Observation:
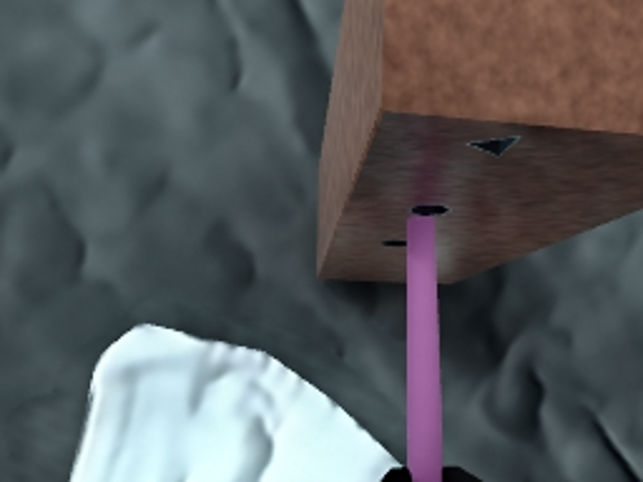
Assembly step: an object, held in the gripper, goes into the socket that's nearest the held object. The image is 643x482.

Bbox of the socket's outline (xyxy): [410, 205, 448, 215]
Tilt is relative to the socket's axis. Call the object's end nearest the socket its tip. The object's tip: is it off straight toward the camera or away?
Toward, by 4°.
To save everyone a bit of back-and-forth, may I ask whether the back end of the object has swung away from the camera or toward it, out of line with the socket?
Away
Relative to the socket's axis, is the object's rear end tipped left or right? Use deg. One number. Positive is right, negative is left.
+3
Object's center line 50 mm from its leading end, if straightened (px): (412, 469)
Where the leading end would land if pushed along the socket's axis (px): (420, 213)
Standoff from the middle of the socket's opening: 1 mm
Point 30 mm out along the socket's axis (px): (424, 368)
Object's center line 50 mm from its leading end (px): (425, 465)
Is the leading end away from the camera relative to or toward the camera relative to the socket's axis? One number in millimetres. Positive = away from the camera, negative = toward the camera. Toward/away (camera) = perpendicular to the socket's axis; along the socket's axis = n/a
+2
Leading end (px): (420, 218)
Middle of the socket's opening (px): (429, 210)
